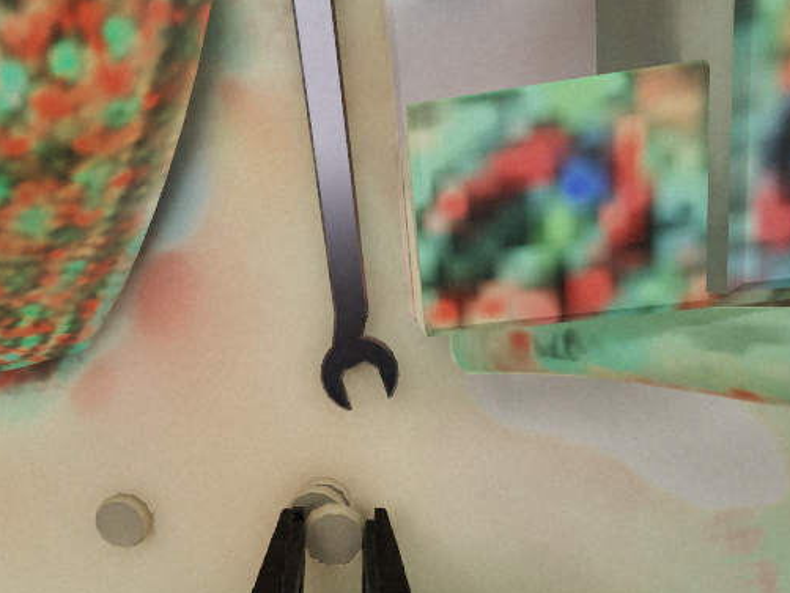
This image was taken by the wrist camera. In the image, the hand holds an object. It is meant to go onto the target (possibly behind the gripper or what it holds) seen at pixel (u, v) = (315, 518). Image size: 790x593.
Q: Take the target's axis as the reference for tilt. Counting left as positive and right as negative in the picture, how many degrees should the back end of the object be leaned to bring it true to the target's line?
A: 5°
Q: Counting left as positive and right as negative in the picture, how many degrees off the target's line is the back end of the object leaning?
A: -5°
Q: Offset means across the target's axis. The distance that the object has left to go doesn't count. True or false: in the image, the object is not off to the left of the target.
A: True
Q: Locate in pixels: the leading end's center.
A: (334, 531)
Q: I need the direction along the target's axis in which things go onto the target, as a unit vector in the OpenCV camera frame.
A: [0.09, -0.21, 0.97]
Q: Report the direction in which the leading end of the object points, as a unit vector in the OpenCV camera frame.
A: [-0.01, -0.22, 0.98]
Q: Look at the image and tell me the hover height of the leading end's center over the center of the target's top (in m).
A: 0.0030 m
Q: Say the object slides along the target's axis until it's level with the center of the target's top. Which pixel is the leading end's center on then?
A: (335, 525)
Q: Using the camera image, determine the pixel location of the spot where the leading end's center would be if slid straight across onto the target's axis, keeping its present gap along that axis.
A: (313, 523)
